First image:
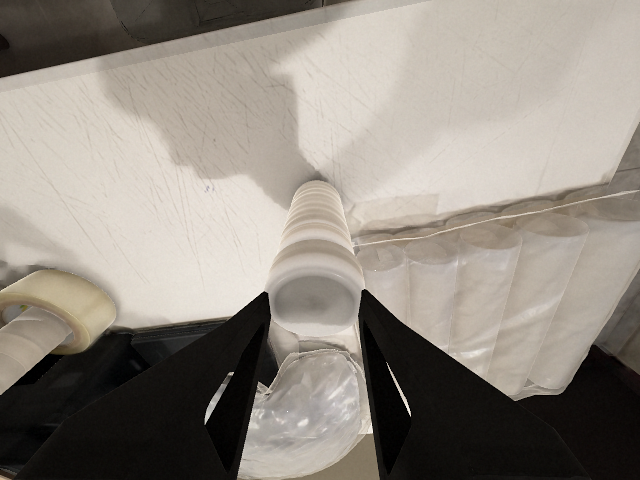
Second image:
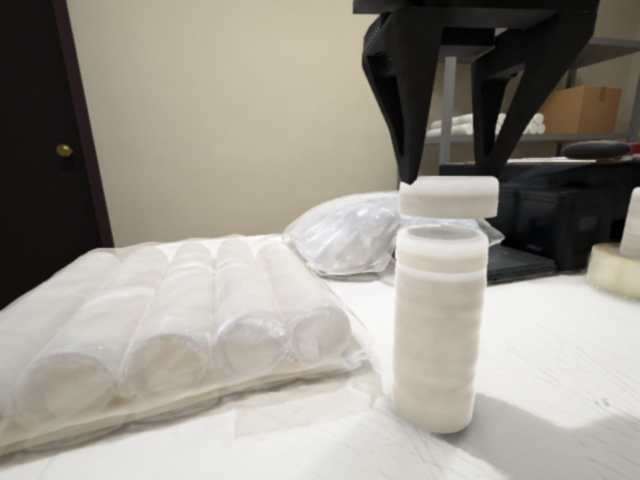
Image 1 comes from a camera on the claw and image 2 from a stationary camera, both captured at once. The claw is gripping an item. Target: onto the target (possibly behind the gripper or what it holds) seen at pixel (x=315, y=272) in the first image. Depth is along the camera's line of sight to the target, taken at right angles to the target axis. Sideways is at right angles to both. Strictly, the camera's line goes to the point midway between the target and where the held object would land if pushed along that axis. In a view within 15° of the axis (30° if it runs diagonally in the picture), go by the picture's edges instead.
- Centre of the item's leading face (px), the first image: (316, 278)
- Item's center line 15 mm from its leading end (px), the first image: (314, 298)
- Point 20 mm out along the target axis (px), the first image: (314, 294)
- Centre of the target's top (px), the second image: (440, 231)
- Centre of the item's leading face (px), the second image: (444, 212)
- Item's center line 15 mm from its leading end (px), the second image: (446, 186)
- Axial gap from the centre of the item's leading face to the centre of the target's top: 12.3 mm
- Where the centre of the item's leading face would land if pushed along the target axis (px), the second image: (443, 233)
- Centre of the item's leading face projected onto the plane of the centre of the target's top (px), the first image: (316, 266)
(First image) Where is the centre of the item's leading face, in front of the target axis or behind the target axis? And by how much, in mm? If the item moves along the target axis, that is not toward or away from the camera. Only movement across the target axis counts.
4.6 mm in front
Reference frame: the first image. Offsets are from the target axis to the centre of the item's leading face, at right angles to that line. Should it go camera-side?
No.
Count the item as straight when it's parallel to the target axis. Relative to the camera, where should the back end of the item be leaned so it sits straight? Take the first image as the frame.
Toward the camera
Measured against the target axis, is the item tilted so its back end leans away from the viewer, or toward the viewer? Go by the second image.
Away
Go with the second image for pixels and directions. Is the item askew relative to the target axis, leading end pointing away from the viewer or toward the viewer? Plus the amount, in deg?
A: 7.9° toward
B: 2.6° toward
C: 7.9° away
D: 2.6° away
B
